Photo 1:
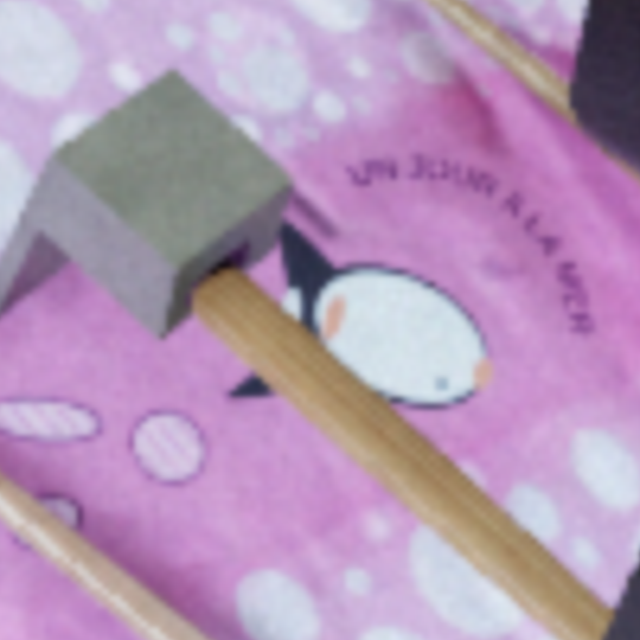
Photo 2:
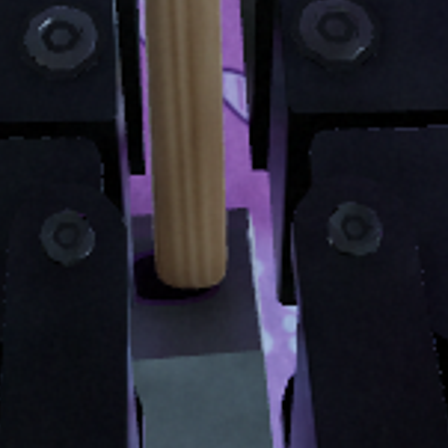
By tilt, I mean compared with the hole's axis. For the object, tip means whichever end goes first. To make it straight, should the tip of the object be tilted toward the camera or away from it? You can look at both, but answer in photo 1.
The tip should be tilted 7° toward the camera.
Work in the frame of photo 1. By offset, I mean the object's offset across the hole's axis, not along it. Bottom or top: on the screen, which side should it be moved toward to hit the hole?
top
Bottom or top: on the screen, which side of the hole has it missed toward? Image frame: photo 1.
bottom
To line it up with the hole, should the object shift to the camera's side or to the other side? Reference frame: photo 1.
the other side
